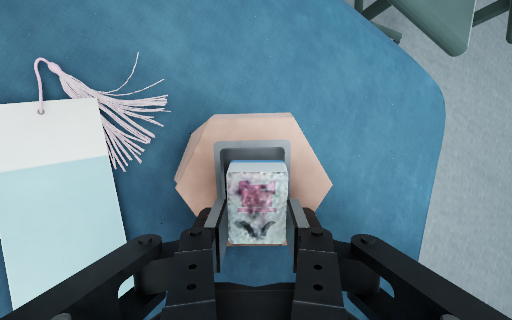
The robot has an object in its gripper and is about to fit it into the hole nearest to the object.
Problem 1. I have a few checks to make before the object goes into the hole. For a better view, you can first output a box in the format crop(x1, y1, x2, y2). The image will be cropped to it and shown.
crop(170, 120, 350, 300)
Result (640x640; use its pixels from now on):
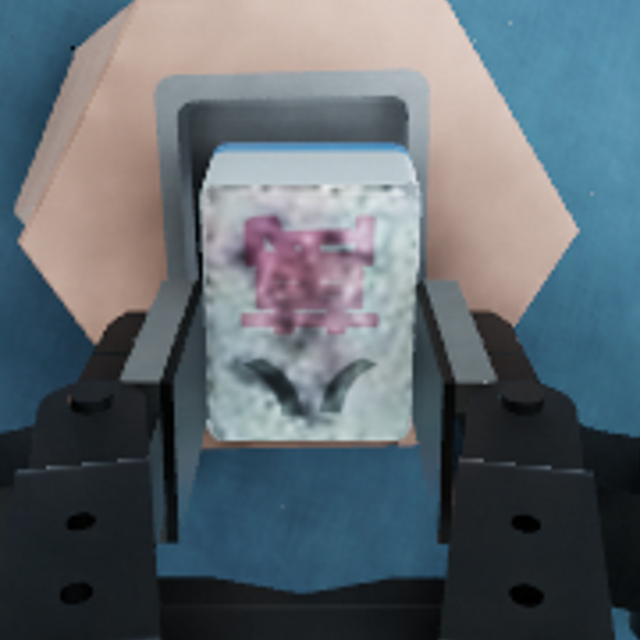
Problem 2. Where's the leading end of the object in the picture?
(310, 263)
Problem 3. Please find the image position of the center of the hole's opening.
(296, 237)
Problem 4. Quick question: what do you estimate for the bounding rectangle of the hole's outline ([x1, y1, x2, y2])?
[175, 95, 408, 368]
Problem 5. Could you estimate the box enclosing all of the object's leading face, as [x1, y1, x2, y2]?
[213, 141, 409, 376]
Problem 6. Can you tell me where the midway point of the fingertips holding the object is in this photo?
(308, 354)
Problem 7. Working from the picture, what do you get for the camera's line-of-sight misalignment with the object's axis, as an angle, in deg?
23 degrees
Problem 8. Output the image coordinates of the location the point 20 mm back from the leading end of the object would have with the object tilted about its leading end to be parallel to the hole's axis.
(309, 316)
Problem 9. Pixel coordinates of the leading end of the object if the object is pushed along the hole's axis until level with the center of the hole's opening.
(310, 262)
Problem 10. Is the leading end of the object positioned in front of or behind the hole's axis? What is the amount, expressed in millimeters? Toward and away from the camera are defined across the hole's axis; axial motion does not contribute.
behind, 4.4 mm
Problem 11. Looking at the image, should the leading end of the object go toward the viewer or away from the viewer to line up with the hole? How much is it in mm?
toward, 4.4 mm
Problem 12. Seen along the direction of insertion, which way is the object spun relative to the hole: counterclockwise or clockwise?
It's spun clockwise.
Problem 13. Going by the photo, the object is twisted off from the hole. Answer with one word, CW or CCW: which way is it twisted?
CW
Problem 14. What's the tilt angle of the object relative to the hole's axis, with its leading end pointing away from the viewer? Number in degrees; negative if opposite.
0
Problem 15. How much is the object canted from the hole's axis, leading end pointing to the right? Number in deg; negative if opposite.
0
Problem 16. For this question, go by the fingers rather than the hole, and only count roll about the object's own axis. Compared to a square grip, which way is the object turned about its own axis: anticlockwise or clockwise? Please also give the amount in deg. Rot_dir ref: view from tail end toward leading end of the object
0 degrees
